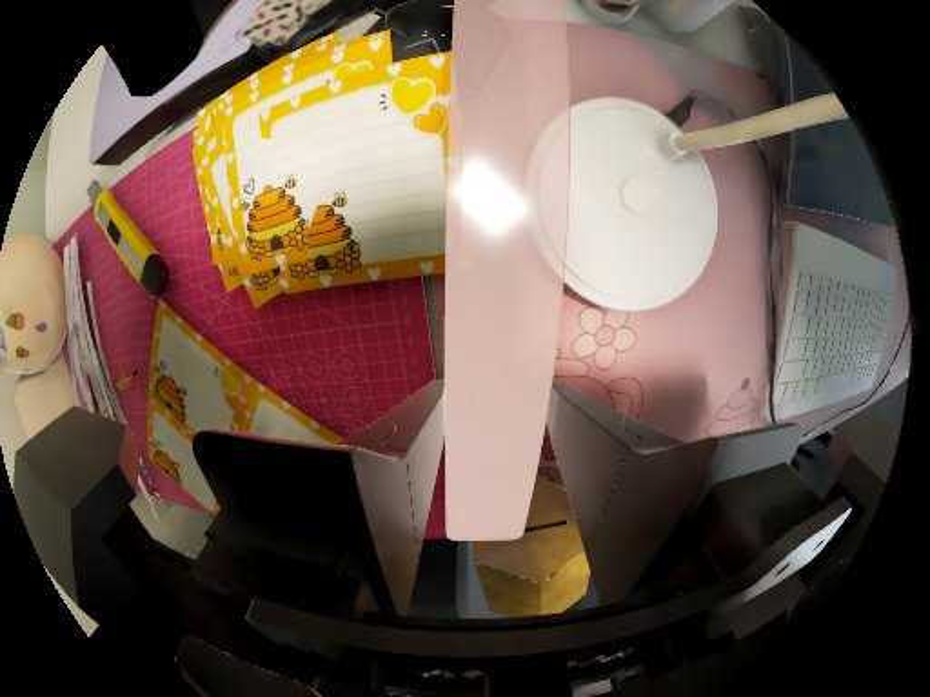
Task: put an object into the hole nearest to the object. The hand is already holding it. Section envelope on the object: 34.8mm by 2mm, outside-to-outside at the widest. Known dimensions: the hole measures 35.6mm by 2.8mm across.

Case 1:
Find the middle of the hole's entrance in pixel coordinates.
(530, 529)
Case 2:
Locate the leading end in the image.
(484, 539)
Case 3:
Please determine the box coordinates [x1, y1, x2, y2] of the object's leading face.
[447, 536, 521, 541]
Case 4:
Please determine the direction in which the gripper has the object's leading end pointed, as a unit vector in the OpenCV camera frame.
[-0.02, 0.94, 0.35]
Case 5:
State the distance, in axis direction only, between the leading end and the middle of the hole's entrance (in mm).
3 mm
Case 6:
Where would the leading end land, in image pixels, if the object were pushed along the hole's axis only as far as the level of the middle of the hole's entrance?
(485, 542)
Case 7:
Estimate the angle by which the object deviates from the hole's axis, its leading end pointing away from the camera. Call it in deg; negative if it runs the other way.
1
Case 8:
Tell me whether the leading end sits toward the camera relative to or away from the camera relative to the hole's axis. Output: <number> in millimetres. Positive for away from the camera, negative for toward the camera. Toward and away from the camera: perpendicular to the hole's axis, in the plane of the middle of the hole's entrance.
-4
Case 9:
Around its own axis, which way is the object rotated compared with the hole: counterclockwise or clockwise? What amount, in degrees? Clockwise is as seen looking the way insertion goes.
Counterclockwise, 1°
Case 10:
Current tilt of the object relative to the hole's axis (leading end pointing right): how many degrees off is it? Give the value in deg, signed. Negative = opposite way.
-11
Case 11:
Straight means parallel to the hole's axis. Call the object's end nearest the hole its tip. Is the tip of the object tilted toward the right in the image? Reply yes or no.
no
